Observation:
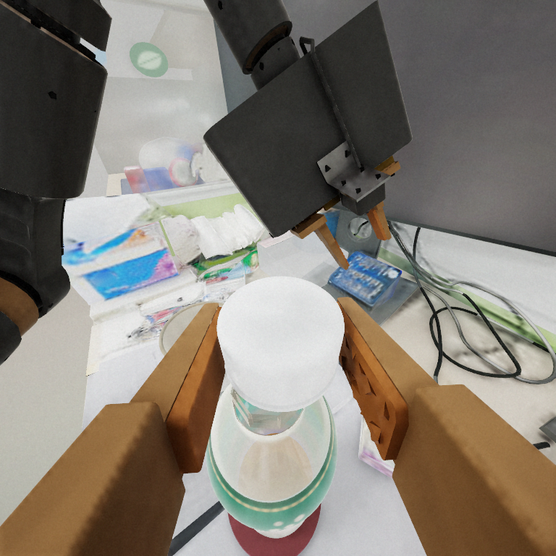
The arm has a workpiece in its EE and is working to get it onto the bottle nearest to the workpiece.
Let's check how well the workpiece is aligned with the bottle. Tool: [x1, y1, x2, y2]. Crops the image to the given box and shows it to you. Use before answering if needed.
[180, 310, 390, 520]
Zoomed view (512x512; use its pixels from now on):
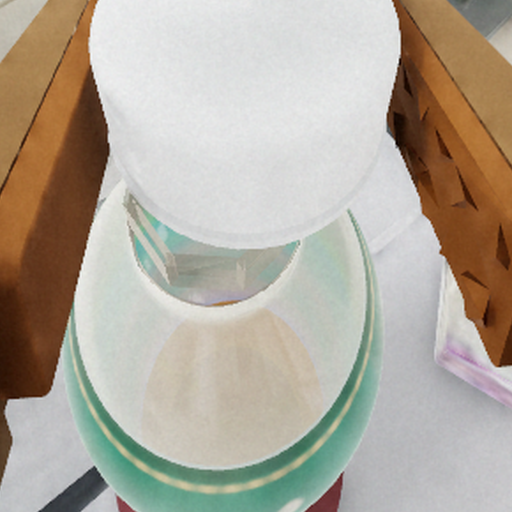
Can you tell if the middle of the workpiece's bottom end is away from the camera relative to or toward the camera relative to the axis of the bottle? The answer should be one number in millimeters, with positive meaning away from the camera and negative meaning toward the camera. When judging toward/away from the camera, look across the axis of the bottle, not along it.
-2
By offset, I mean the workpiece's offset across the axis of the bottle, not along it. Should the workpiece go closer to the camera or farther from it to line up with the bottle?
Farther
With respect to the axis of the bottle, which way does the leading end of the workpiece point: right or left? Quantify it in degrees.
0.5 deg right
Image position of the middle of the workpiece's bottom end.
[245, 102]
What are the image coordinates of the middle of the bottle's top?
[213, 172]
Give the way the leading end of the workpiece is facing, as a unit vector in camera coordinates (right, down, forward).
[0.02, 0.79, 0.62]
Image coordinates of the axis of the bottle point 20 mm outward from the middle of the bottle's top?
[206, 88]
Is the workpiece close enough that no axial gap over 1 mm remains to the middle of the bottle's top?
No
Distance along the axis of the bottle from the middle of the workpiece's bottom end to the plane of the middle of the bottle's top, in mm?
20 mm
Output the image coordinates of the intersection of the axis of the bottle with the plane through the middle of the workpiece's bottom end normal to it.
[206, 90]
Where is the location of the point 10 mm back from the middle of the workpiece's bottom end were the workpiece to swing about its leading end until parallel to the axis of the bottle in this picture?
[245, 46]
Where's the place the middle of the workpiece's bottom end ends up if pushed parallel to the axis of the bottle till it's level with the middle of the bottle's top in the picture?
[246, 183]
